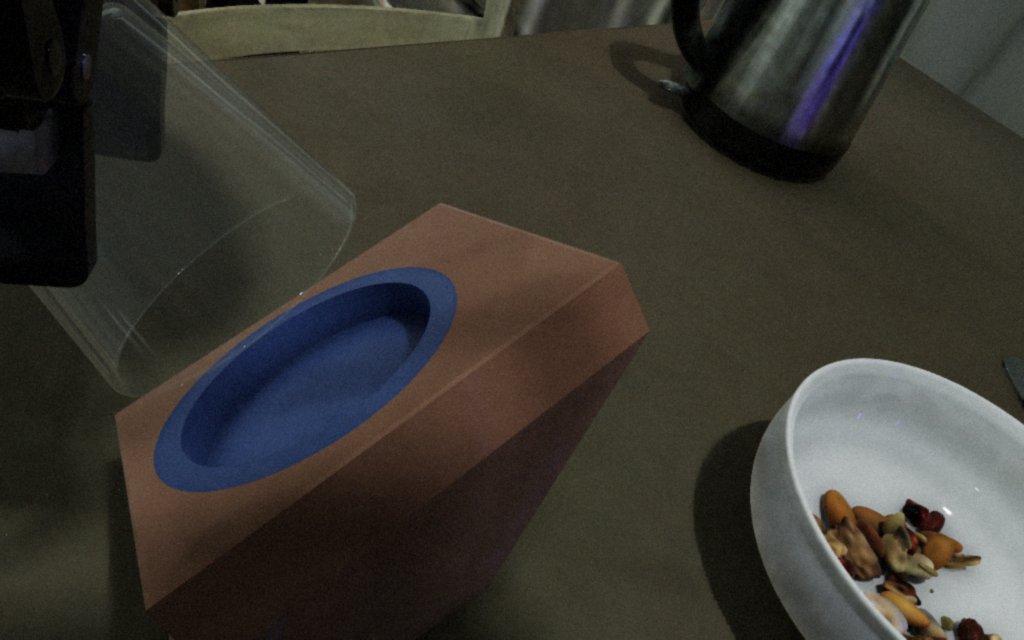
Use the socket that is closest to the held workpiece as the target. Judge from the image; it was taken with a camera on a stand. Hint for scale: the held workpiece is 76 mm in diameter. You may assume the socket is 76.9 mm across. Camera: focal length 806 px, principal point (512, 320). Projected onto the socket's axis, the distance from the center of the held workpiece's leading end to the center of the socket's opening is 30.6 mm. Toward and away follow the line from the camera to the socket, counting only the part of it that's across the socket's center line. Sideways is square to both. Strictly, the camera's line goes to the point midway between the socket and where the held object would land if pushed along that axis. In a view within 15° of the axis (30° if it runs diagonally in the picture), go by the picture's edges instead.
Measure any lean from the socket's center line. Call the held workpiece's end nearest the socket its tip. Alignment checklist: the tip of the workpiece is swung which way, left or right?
right

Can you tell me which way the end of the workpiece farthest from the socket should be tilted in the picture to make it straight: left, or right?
Right

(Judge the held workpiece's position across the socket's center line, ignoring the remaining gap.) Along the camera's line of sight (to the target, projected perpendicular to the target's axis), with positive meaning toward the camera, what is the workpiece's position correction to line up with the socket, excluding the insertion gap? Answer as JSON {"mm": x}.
{"mm": -2}

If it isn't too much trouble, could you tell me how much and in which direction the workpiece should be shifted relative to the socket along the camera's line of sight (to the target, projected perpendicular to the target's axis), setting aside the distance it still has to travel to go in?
2 mm away from the camera

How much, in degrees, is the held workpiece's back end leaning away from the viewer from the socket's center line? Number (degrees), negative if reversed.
-4

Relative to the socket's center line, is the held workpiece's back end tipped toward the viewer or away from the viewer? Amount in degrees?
Toward, 4°

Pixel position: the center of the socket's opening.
(305, 364)

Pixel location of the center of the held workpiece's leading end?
(234, 283)

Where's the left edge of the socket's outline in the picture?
(181, 447)

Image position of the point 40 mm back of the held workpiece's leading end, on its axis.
(118, 158)

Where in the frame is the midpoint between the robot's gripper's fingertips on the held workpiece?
(80, 230)

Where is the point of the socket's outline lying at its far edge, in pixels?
(277, 326)

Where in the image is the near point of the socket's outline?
(343, 416)

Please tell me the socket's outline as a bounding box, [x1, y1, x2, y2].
[181, 282, 430, 467]

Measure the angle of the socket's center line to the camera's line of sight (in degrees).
67°

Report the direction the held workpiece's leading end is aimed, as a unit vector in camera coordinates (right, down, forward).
[0.48, 0.69, 0.55]

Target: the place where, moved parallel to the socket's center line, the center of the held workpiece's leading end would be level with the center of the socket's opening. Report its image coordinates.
(297, 373)

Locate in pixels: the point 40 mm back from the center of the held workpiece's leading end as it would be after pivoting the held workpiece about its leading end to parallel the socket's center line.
(136, 144)
